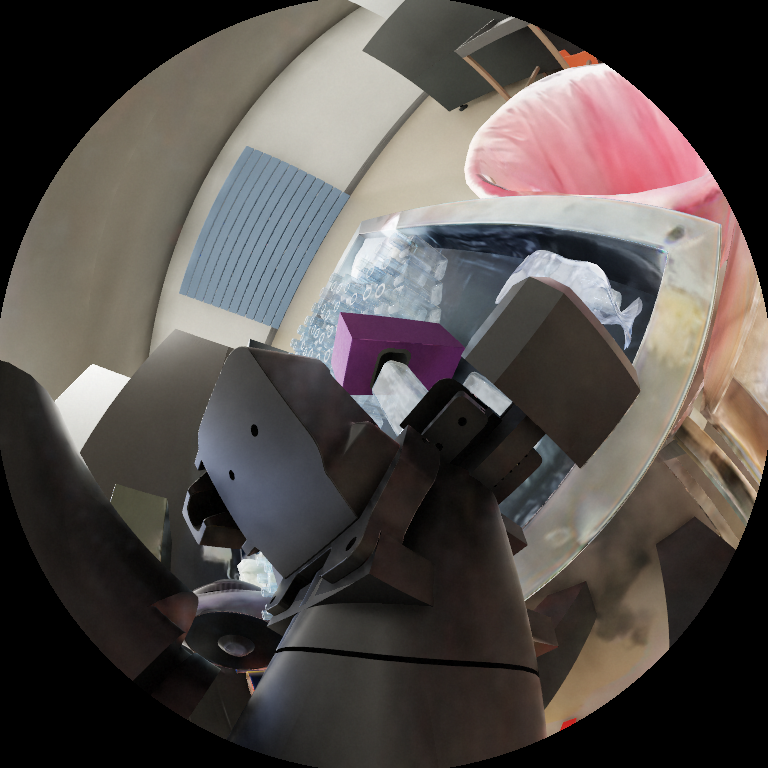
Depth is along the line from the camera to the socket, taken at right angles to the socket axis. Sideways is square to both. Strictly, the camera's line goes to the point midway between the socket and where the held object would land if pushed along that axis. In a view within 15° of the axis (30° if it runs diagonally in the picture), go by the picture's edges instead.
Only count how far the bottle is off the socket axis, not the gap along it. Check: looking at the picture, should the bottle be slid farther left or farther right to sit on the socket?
Farther right
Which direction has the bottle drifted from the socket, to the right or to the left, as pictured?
It has drifted to the left.
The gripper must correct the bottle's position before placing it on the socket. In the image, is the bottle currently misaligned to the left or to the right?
To the left
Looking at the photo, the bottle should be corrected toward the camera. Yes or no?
Yes
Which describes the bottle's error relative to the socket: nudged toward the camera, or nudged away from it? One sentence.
It's nudged away from the camera.
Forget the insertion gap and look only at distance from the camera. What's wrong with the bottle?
Too far from the camera.
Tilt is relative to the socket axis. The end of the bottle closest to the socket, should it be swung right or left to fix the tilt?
It should be swung right.
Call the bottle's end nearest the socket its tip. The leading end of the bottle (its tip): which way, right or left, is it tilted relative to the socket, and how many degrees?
Left, 4°
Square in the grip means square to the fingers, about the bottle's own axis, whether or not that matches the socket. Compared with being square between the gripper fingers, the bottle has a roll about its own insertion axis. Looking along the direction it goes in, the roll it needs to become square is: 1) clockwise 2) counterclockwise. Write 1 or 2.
1
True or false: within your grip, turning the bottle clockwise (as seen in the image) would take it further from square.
False
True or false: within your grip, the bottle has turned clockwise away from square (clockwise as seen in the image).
False
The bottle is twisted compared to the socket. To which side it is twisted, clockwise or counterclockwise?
Clockwise
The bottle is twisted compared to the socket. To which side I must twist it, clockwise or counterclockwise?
Counterclockwise
